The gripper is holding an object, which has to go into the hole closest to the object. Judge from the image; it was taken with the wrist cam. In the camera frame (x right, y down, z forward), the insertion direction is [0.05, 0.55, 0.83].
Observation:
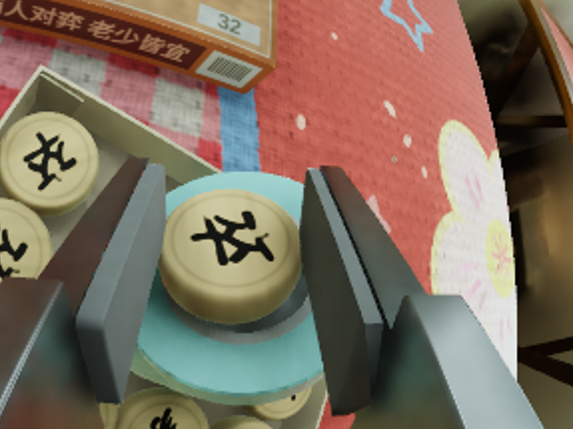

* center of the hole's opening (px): [242, 265]
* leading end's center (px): [229, 269]
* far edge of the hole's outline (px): [239, 209]
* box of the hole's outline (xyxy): [172, 209, 313, 332]
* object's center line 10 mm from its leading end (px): [231, 239]
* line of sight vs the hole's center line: 30 degrees
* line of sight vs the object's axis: 35 degrees
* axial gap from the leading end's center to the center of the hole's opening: 1 mm
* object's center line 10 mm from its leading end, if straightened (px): [227, 243]
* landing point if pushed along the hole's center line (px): [229, 273]
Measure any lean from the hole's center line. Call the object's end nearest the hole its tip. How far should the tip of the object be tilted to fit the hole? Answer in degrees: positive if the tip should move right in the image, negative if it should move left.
+5°
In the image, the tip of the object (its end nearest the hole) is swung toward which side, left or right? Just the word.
left
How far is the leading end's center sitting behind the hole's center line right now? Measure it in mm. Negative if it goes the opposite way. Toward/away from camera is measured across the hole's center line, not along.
-2
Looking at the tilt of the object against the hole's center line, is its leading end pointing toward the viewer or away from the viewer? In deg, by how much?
toward, 5 degrees
